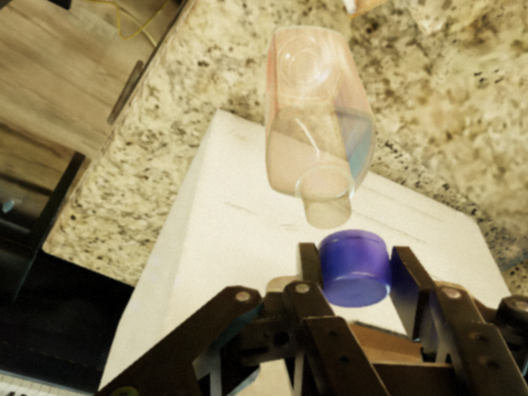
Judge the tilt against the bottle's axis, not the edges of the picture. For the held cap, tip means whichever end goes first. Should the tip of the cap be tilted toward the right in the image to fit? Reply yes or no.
no

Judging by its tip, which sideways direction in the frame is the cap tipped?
Right

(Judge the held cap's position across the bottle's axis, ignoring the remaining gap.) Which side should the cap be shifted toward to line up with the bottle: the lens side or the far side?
the far side

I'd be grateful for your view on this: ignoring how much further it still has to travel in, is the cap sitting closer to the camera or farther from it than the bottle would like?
closer

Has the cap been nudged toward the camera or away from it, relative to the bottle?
Toward it

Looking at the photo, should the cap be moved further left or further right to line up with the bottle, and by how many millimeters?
Further left, 7 mm

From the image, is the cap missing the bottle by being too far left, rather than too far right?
No

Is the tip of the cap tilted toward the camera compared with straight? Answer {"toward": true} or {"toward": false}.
{"toward": true}

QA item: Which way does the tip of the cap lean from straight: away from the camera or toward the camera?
The tip leans 7° toward the camera.
